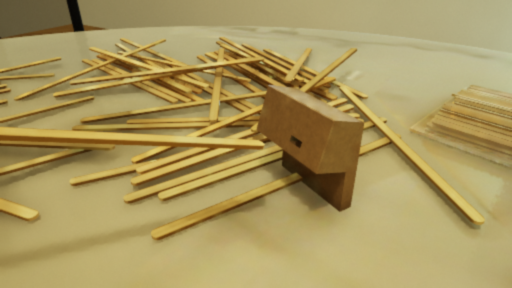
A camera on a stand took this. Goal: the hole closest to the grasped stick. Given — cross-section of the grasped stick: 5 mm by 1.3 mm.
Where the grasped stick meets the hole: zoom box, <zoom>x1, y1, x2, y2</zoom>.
<zoom>180, 70, 350, 240</zoom>
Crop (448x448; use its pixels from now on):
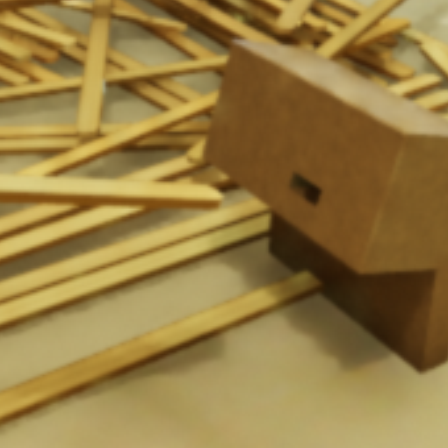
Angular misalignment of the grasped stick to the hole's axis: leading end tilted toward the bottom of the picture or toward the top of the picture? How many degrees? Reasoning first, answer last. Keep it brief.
Leading end at (218, 197)
20 mm back along its center line: (67, 190)
If it were straight, that would be at (75, 196)
The difference has a component of 6.1 px toward the top of the picture
At about 8.87 px/mm, that's 6.1 / 8.87 = 0.7 mm
Its back end leans asin(0.7 / 20) = 2° that way, so its leading end points toward the bottom of the picture
Answer: 2° down
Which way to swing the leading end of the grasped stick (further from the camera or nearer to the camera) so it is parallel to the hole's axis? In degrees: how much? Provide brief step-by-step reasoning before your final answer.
If it were straight, the grasped stick would be seen about 53° from end-on
It's seen about 59° from end-on
Its back end leans 59 - 53 = 6° further from the camera, so its leading end points nearer to the camera
Answer: 6° further
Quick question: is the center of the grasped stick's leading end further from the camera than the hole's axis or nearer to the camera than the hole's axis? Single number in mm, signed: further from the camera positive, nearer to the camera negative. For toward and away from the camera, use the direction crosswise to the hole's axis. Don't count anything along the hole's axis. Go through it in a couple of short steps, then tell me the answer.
Leading end at (218, 197), hole at (305, 188)
Gap along the axis ≈ 16.4 mm
Pushed straight in, it lands at (316, 197)
Its miss has a component of 11.1 px nearer to the camera
Scale that way ≈ 5.03 px/mm
Offset = 11.1 / 5.03 = 2.2 mm
Answer: -2.2
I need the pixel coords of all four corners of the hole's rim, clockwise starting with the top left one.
(293, 171), (322, 190), (316, 207), (288, 187)
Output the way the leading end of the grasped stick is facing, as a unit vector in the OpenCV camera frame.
[0.87, 0.04, 0.49]
